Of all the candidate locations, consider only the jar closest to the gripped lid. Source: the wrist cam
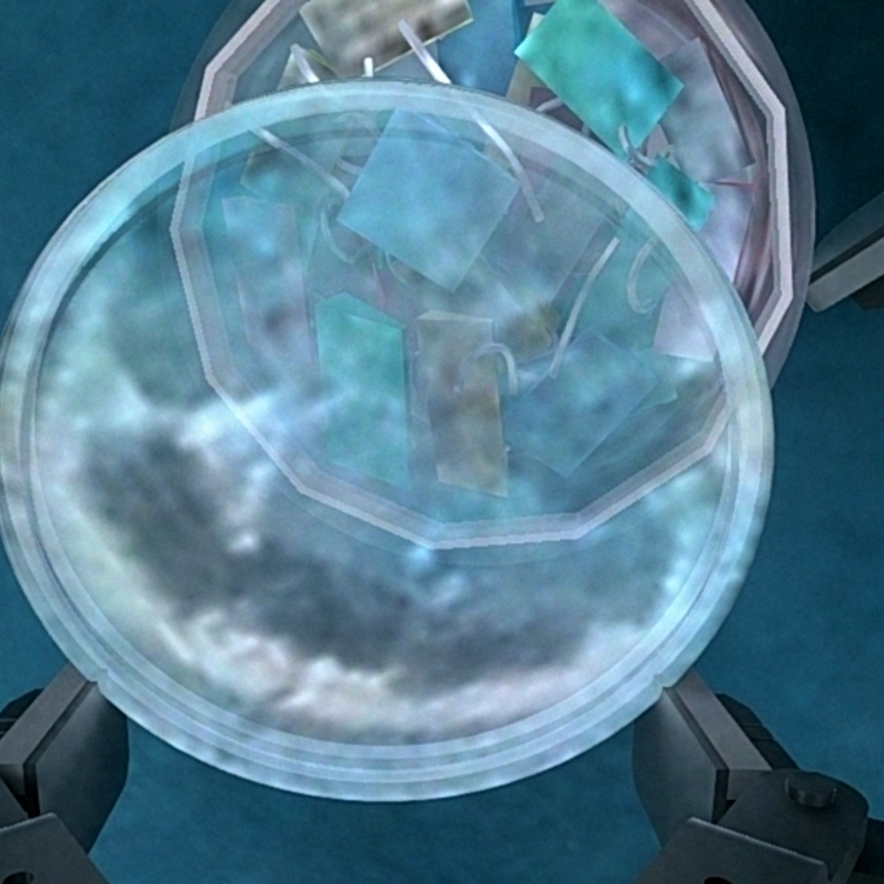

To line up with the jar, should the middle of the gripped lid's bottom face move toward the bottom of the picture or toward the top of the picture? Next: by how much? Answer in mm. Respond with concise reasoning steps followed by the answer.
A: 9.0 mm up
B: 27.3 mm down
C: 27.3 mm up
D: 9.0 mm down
Leading end at (381, 472), jar at (461, 260)
Gap along the axis ≈ 19.9 mm
Pushed straight on, it lands at (413, 435)
Its miss has a component of 176.7 px toward the bottom of the picture
Scale that way ≈ 6.47 px/mm
Offset = 176.7 / 6.47 = 27.3 mm
Answer: C

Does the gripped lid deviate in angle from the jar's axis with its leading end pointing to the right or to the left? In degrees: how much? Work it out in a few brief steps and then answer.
Leading end at (381, 472)
10 mm back along its center line: (379, 504)
If it were straight, that would be at (361, 495)
The difference has a component of 17.3 px to the right
At about 7.31 px/mm, that's 17.3 / 7.31 = 2.4 mm
Its rear end leans asin(2.4 / 10) = 14° that way, so its leading end points to the left
Answer: Left, 14°

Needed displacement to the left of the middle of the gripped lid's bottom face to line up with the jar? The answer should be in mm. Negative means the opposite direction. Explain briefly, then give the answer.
Leading end at (381, 472), jar at (461, 260)
Gap along the axis ≈ 19.9 mm
Pushed straight on, it lands at (413, 435)
Its miss has a component of 44.6 px to the left
Scale that way ≈ 6.34 px/mm
Offset = 44.6 / 6.34 = 7.0 mm
Answer: -7.0

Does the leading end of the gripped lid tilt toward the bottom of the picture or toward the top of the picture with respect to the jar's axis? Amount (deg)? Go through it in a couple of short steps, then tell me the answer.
Leading end at (381, 472)
10 mm back along its center line: (379, 504)
If it were straight, that would be at (361, 495)
The difference has a component of 7.8 px toward the bottom of the picture
At about 7.12 px/mm, that's 7.8 / 7.12 = 1.1 mm
Its rear end leans asin(1.1 / 10) = 6° that way, so its leading end points toward the top of the picture
Answer: Up, 6°
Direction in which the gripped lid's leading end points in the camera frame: [0.01, -0.47, 0.88]
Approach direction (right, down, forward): [0.25, -0.36, 0.90]
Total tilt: 15°
